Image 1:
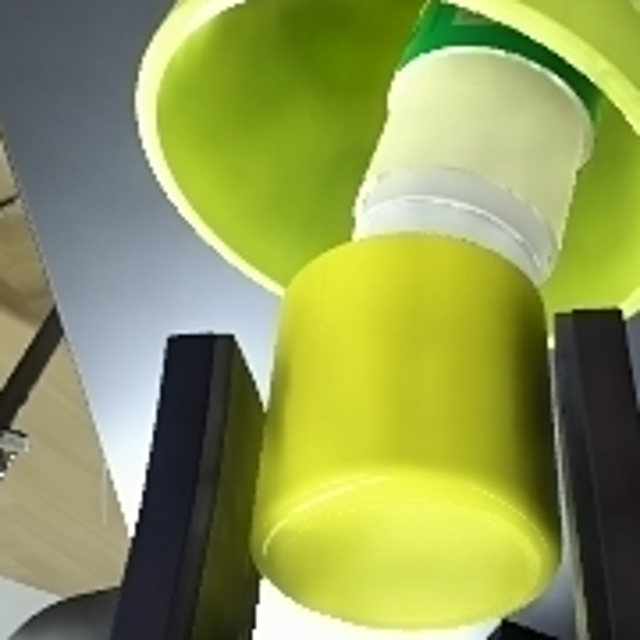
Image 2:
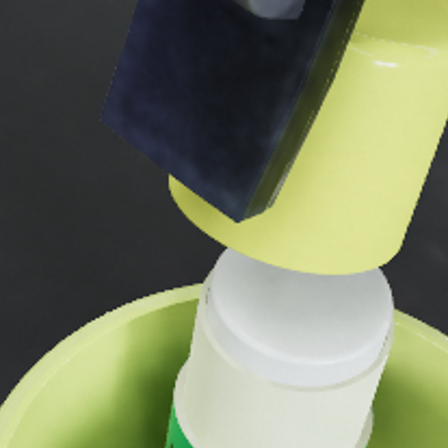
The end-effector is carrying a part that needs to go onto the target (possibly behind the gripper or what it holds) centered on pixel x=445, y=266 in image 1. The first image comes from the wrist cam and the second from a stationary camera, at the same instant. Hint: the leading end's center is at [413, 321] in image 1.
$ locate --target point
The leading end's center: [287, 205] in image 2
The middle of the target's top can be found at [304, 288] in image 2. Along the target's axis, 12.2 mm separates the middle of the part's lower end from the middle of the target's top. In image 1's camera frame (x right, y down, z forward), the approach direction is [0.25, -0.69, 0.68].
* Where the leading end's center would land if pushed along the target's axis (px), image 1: [438, 240]
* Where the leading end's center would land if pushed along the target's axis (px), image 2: [273, 270]

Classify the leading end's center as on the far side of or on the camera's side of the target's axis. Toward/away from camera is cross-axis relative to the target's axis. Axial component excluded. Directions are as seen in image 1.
Camera's side
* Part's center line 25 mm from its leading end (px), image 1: [407, 524]
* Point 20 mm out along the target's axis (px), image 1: [403, 404]

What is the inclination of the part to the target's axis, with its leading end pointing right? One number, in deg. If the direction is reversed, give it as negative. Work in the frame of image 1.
-13

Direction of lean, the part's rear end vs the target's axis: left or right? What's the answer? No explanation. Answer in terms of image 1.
Right
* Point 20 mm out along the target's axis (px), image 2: [331, 179]

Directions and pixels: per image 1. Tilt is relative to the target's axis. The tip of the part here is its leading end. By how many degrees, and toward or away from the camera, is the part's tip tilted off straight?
7 degrees, away from the camera.

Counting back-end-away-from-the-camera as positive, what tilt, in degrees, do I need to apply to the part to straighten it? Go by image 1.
7 degrees
